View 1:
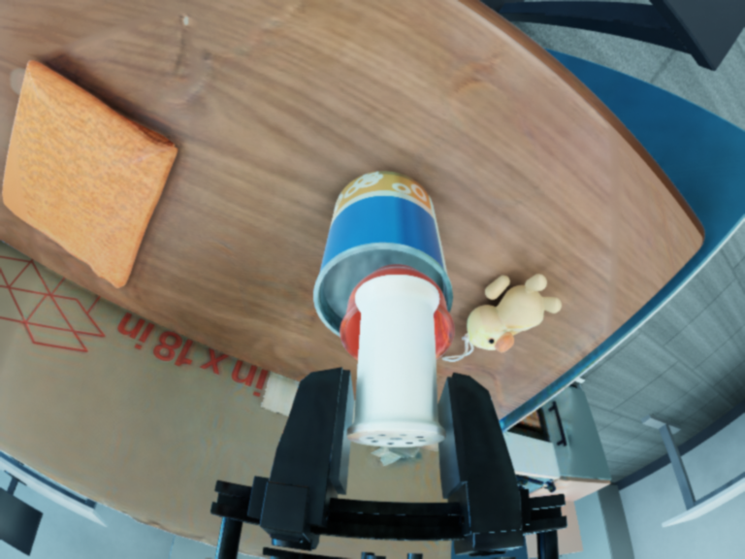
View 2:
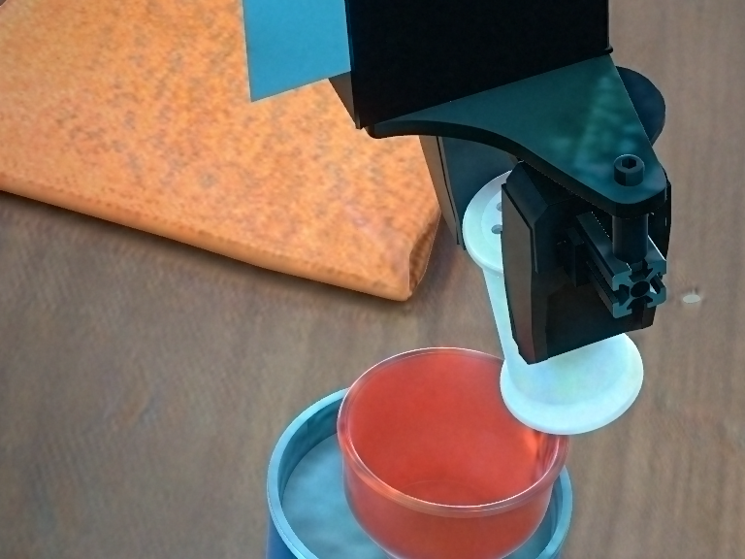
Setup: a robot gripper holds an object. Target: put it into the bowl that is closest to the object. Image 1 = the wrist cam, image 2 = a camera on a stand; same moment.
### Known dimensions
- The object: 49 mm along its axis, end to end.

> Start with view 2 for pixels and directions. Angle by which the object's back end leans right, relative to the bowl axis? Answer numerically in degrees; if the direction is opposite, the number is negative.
-14.1

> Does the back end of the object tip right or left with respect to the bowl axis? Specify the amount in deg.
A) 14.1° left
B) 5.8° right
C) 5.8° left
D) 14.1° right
A

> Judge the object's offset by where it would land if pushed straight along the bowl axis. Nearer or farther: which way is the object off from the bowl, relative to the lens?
Farther

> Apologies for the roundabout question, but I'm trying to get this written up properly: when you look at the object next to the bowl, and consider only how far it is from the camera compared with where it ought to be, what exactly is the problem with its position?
It's too far from the camera

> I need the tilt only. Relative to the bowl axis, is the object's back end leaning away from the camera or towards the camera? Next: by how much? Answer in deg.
Towards, 7.6°

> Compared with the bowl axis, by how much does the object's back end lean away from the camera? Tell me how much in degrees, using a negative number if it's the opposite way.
-7.6
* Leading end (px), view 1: (397, 298)
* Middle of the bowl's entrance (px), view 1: (397, 337)
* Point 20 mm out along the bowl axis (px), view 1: (398, 377)
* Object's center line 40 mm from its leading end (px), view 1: (396, 411)
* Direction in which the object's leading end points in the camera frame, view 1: [0.04, -0.82, 0.56]
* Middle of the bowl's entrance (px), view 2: (453, 426)
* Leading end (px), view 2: (571, 378)
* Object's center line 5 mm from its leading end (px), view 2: (568, 363)
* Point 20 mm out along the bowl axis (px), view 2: (463, 356)
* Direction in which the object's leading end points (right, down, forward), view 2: [0.19, 0.66, 0.73]
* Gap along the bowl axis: 4.9 mm
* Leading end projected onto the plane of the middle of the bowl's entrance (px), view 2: (569, 395)
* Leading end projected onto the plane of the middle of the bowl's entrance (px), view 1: (397, 289)
